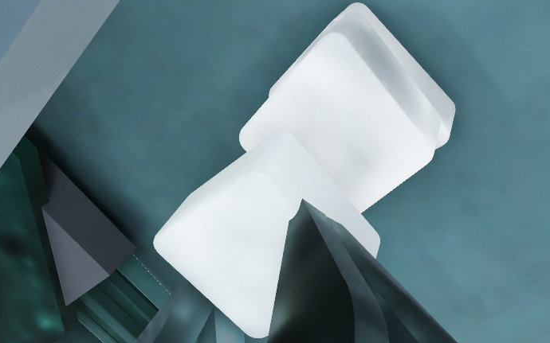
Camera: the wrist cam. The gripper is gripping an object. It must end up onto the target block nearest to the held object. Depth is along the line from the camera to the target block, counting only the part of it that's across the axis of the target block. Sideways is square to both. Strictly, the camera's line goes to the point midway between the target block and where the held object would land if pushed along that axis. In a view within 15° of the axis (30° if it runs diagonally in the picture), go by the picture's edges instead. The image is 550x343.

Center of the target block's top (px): [330, 145]
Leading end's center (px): [281, 219]
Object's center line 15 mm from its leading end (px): [263, 253]
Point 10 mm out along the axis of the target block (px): [320, 162]
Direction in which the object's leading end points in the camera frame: [0.27, -0.59, 0.76]
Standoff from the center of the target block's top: 7.0 mm
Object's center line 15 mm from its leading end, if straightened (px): [262, 250]
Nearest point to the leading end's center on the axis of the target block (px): [323, 156]
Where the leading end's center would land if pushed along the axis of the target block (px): [289, 206]

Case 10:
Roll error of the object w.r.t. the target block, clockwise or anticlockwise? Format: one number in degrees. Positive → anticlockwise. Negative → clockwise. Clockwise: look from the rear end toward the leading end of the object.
-6

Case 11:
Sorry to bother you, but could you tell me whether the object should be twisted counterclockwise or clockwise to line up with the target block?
Counterclockwise

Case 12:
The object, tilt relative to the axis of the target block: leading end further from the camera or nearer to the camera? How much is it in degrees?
1° nearer

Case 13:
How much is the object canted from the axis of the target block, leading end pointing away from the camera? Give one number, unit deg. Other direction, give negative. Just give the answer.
-1

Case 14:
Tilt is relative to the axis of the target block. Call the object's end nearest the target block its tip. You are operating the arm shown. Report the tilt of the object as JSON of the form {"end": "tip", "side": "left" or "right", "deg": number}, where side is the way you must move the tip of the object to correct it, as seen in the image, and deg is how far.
{"end": "tip", "side": "right", "deg": 2}

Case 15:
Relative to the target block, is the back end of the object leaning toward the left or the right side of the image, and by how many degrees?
Toward the right side, 2 degrees

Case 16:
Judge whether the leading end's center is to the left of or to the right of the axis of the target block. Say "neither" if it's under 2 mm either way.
neither

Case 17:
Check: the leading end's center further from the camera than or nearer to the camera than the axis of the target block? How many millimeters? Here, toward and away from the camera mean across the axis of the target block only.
23.0 mm further

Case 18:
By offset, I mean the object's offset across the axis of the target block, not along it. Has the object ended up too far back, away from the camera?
Yes
